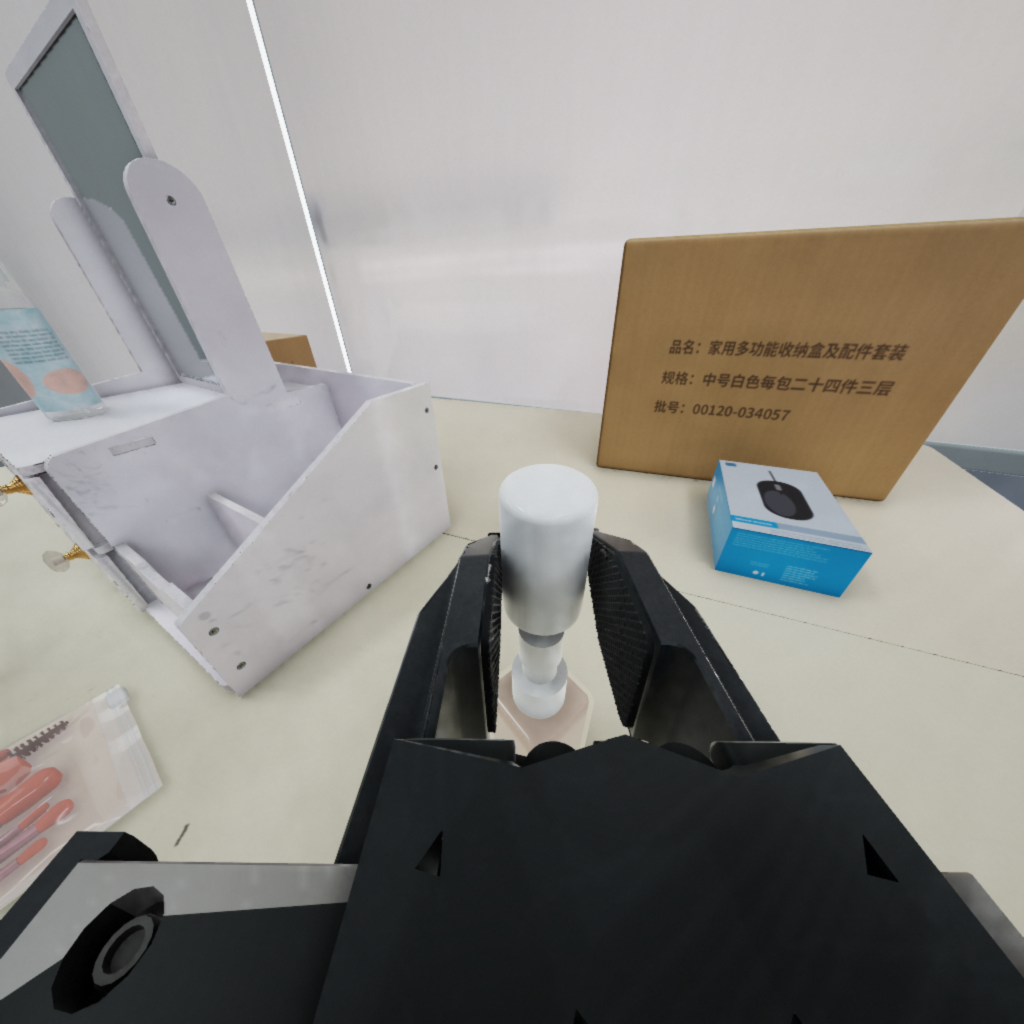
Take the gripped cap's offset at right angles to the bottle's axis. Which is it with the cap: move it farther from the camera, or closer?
Move it closer to the camera, 3.1 mm.

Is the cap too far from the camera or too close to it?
Too far from the camera, by 3.1 mm.

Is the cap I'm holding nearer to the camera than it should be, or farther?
It's farther than it should be.

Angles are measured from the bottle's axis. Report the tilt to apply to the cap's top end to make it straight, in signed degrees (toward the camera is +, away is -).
-4°
